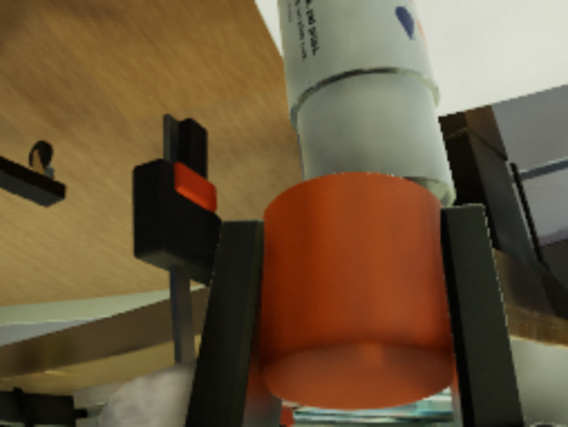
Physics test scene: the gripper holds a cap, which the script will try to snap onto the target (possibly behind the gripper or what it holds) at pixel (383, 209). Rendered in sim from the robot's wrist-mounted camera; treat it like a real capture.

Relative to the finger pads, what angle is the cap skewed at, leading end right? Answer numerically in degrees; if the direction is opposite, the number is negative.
-1
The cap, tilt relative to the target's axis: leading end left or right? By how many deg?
right, 5°
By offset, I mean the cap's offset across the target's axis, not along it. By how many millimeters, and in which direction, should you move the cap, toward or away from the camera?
8.5 mm away from the camera
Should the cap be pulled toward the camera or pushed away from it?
pushed
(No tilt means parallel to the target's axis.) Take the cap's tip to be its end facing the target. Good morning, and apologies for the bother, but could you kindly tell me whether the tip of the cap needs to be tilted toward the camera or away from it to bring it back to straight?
Toward
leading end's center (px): x=354, y=225
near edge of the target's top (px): x=380, y=179
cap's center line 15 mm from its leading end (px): x=357, y=314
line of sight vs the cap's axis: 57°
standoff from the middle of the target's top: 0.0053 m
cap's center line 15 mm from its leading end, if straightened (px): x=369, y=320
